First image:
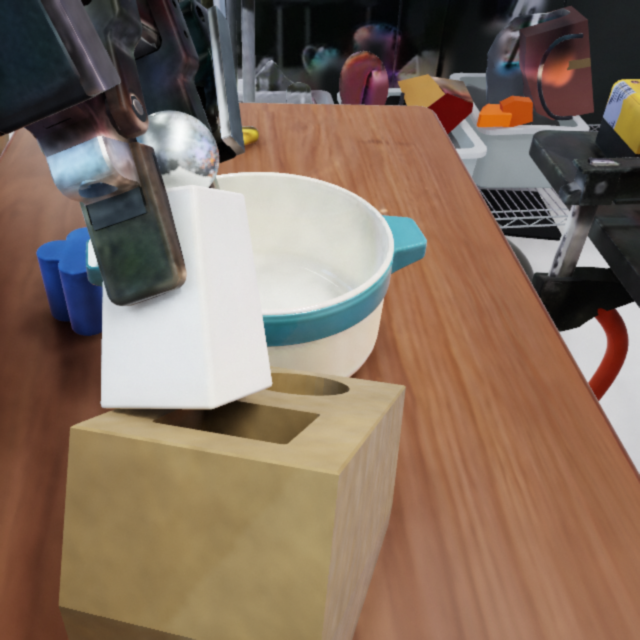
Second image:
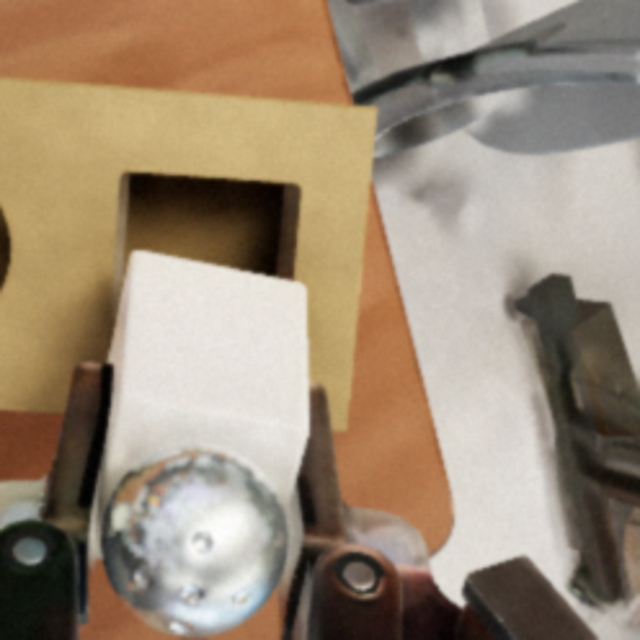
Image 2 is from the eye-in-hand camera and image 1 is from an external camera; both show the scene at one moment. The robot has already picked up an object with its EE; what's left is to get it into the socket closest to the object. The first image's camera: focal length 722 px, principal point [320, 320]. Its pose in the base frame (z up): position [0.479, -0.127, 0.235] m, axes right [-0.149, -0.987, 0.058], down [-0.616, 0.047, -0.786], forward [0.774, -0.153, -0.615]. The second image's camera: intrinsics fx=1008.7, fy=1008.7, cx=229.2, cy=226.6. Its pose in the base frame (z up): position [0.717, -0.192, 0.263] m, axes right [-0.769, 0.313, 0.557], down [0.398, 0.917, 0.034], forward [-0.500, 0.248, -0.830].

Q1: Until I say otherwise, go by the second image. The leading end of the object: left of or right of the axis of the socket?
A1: Left

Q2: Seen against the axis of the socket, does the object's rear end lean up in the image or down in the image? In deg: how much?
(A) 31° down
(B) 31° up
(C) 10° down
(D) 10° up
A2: C

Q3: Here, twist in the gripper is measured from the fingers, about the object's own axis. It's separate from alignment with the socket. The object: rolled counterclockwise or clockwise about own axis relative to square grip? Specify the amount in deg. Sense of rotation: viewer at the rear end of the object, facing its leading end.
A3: Clockwise, 7°

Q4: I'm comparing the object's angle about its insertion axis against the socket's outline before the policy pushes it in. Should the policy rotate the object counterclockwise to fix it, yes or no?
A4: Yes.

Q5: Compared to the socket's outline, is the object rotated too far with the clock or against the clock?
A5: with

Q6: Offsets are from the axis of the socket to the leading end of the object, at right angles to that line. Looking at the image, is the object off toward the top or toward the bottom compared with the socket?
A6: It's off toward the bottom of the image.

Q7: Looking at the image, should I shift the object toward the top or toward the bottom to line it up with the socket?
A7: Shift it toward the top of the image.
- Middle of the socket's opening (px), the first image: [241, 417]
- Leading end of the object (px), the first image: [190, 397]
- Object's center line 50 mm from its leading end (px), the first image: [176, 220]
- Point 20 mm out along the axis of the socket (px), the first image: [248, 347]
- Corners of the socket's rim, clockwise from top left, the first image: [149, 421], [206, 396], [321, 414], [286, 445]
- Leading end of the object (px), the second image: [200, 345]
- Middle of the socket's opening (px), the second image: [204, 267]
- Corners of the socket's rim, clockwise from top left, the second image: [120, 170], [302, 184], [286, 362], [108, 350]
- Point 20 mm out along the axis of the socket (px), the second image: [206, 284]
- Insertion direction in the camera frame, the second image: [-0.04, -0.11, 0.99]
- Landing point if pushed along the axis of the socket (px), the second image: [200, 341]
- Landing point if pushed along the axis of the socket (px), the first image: [189, 409]
